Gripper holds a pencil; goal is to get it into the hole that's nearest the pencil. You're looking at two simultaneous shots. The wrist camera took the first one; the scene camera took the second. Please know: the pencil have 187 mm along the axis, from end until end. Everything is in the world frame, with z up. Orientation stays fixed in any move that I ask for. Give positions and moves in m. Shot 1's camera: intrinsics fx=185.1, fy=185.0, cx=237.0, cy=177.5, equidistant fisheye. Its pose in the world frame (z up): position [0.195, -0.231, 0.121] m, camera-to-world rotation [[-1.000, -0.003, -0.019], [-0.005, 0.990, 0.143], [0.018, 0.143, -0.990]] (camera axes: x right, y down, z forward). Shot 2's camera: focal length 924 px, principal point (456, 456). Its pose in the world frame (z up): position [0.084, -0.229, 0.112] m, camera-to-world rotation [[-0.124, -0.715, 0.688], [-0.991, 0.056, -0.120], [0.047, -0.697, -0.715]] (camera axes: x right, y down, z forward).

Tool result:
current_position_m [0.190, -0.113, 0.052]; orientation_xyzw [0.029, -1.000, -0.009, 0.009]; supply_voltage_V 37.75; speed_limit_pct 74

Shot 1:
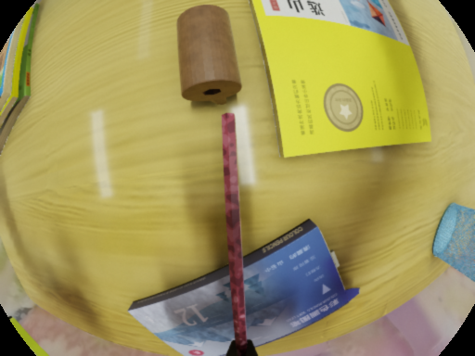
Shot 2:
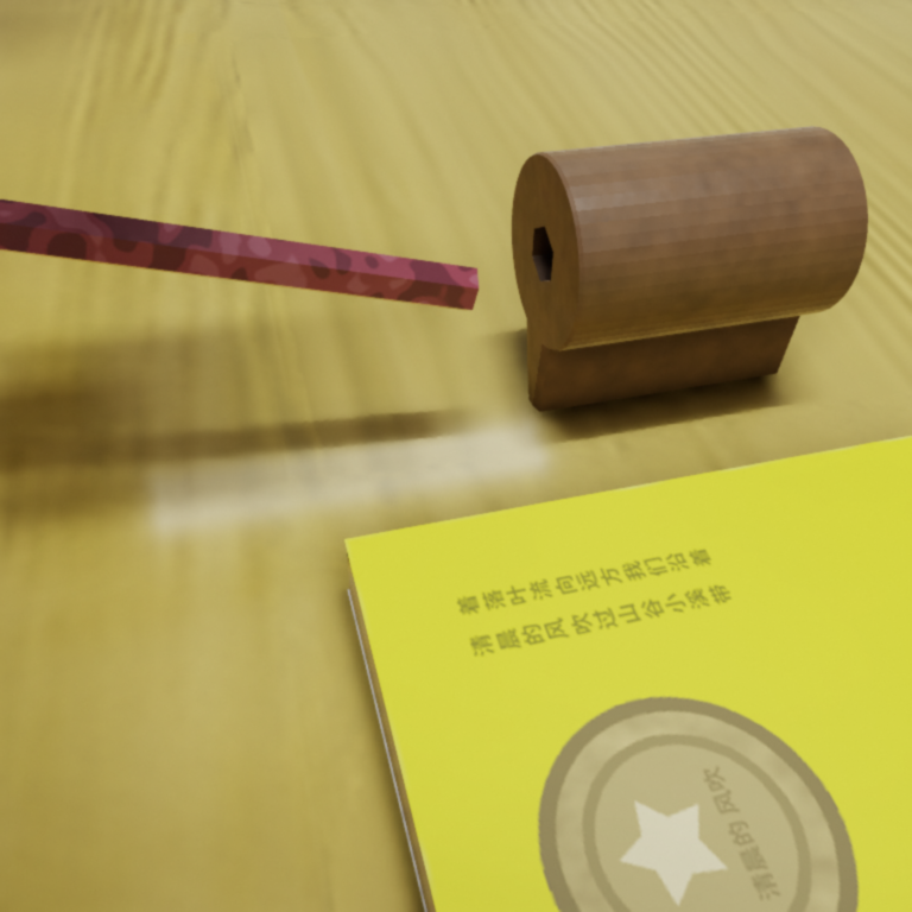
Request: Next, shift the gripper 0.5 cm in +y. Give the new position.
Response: [0.190, -0.108, 0.052]

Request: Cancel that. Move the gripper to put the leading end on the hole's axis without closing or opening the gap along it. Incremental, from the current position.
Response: [0.006, 0.001, 0.000]
